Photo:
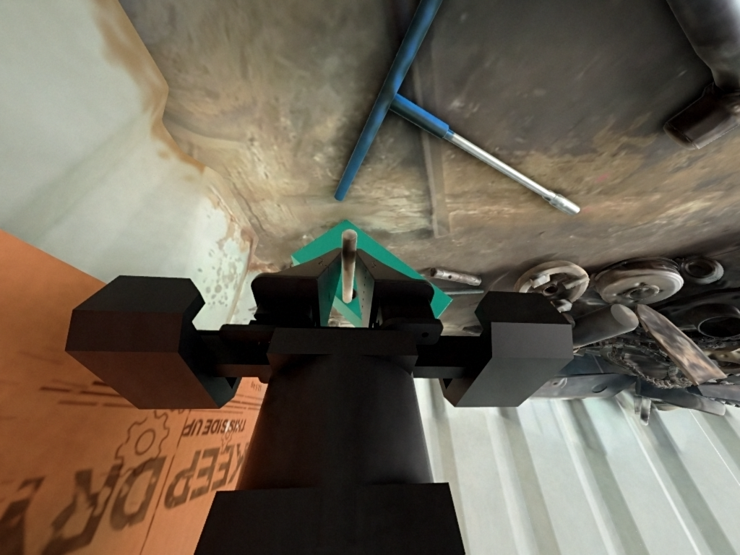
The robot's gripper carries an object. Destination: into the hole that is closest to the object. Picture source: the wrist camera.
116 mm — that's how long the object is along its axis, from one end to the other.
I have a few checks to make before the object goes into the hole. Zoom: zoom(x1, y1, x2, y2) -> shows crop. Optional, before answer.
zoom(290, 260, 390, 360)
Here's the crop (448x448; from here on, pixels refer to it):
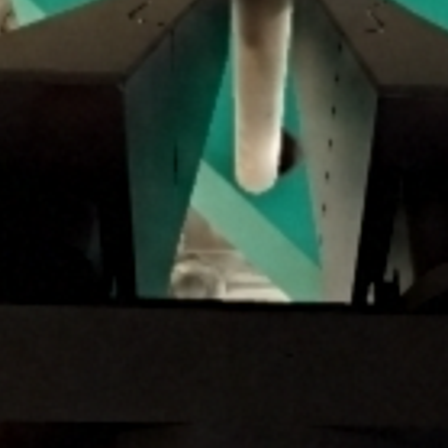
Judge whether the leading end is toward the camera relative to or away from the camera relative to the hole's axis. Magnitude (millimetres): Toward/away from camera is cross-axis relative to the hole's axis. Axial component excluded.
toward, 10 mm
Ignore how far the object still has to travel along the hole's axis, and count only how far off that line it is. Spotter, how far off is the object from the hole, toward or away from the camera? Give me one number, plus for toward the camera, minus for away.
+10 mm
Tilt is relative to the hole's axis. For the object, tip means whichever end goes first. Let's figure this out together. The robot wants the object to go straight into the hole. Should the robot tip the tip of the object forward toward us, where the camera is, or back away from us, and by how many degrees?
Forward toward us, 5 degrees.
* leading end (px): (256, 175)
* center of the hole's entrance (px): (272, 152)
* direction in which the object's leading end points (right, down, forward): [-0.10, 0.46, 0.88]
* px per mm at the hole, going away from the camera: 3.4
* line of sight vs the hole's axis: 28°
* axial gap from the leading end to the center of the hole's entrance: 6 mm
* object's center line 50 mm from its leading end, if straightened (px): (260, 65)
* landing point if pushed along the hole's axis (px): (255, 186)
